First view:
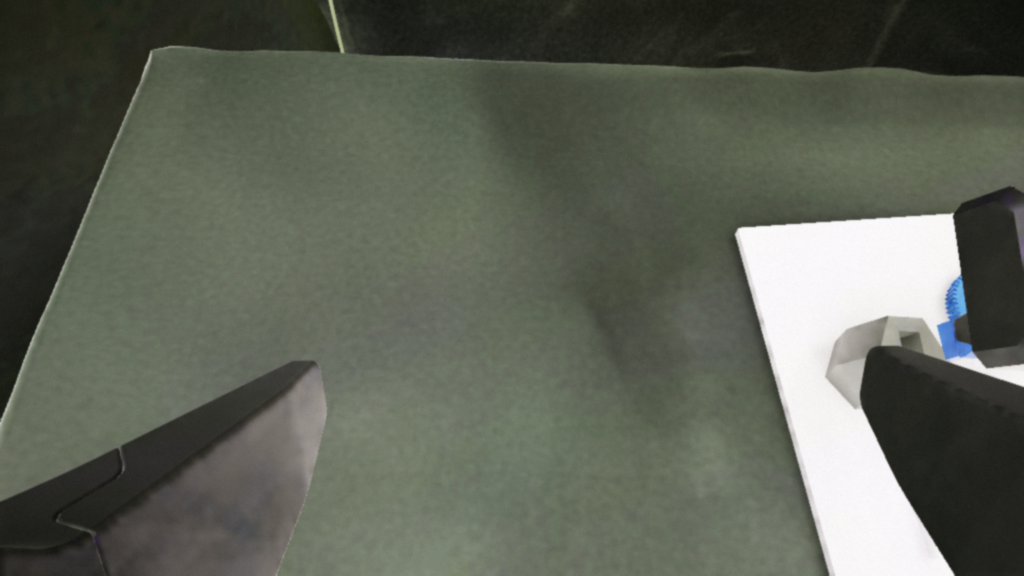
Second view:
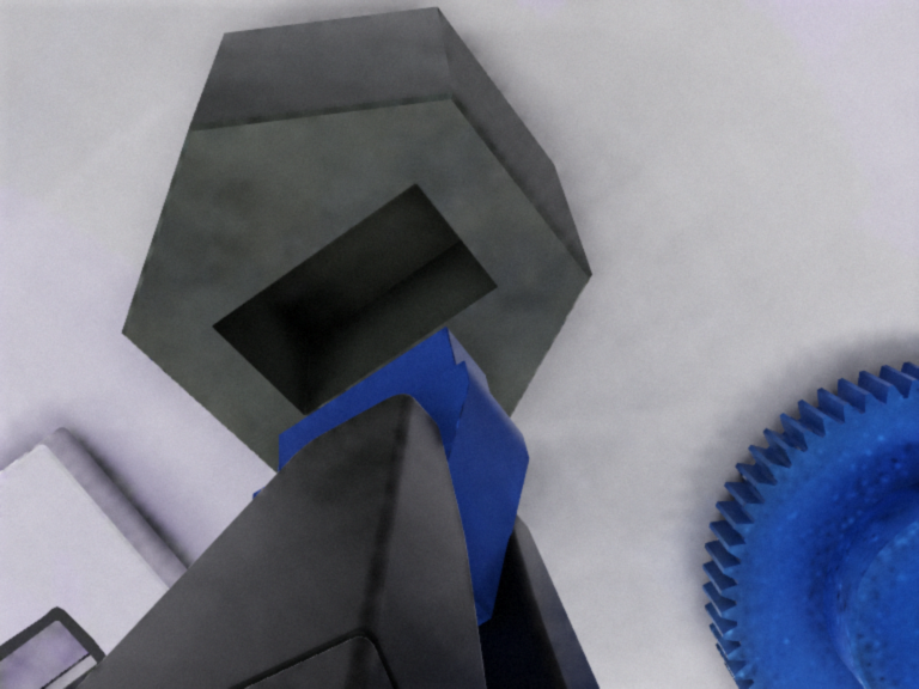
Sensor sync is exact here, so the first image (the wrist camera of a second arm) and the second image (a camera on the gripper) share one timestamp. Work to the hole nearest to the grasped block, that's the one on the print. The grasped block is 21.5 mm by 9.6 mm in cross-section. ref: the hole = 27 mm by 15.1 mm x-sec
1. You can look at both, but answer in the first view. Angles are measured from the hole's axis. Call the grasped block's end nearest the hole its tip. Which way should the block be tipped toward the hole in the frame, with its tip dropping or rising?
rising
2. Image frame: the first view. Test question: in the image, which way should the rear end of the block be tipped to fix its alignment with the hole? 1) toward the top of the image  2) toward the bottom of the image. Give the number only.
2
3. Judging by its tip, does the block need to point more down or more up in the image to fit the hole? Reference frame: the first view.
up
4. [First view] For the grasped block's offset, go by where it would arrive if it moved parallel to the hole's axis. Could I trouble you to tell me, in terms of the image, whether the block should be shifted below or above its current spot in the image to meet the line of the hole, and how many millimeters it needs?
Below, 2.4 mm
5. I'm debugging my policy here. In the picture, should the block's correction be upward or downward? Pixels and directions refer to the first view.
Downward
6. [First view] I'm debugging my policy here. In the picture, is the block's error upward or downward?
Upward
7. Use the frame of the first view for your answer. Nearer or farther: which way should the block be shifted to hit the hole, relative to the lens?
Nearer
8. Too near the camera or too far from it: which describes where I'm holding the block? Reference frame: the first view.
Too far from it.
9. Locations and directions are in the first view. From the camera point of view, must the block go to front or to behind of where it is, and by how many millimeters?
To front, 1.3 mm
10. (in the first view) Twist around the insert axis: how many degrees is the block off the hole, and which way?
2°, clockwise
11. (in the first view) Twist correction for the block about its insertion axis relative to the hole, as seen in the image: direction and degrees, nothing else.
counterclockwise 2°
